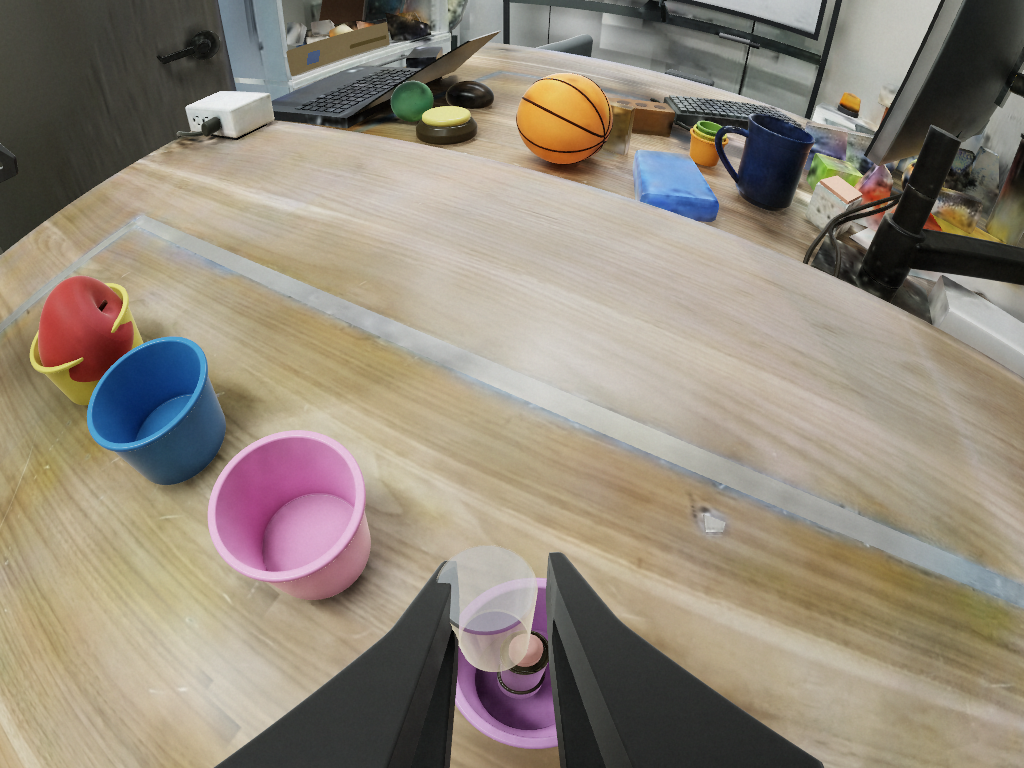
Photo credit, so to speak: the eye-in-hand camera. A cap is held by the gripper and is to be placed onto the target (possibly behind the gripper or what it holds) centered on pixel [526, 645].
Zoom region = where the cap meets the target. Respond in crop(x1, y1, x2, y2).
crop(410, 580, 540, 710)
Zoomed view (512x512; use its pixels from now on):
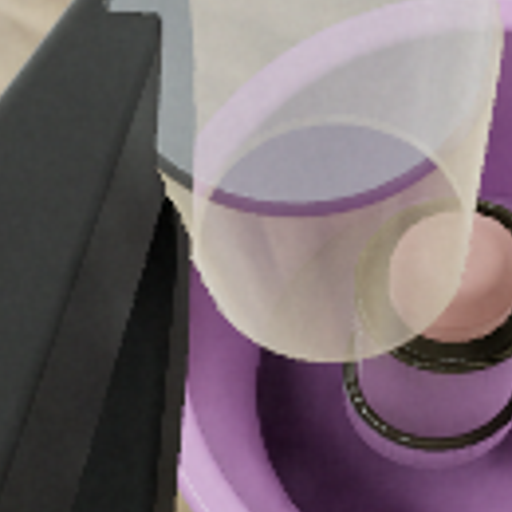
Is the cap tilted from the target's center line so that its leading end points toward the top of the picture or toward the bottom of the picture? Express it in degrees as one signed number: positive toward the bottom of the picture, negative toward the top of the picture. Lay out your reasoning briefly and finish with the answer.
Leading end at (333, 241)
50 mm back along its center line: (319, 74)
If it were straight, that would be at (331, 40)
The difference has a component of 34.1 px toward the bottom of the picture
At about 17.51 px/mm, that's 34.1 / 17.51 = 1.9 mm
Its back end leans asin(1.9 / 50) = 2° that way, so its leading end points toward the top of the picture
=> -2
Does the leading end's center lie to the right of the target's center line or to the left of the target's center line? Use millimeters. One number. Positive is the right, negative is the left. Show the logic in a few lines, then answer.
Leading end at (333, 241), target at (459, 258)
Gap along the axis ≈ 1.2 mm
Pushed straight on, it lands at (333, 244)
Its miss has a component of 126.2 px to the left
Scale that way ≈ 13.25 px/mm
Offset = 126.2 / 13.25 = 9.5 mm
=> -9.5
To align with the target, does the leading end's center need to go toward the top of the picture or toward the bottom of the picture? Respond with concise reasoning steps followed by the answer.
Leading end at (333, 241), target at (459, 258)
Gap along the axis ≈ 1.2 mm
Pushed straight on, it lands at (333, 244)
Its miss has a component of 13.2 px toward the top of the picture
Scale that way ≈ 12.41 px/mm
Offset = 13.2 / 12.41 = 1.1 mm
=> down
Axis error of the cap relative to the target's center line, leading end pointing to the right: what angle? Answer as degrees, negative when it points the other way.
1
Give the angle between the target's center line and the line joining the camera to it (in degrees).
13°
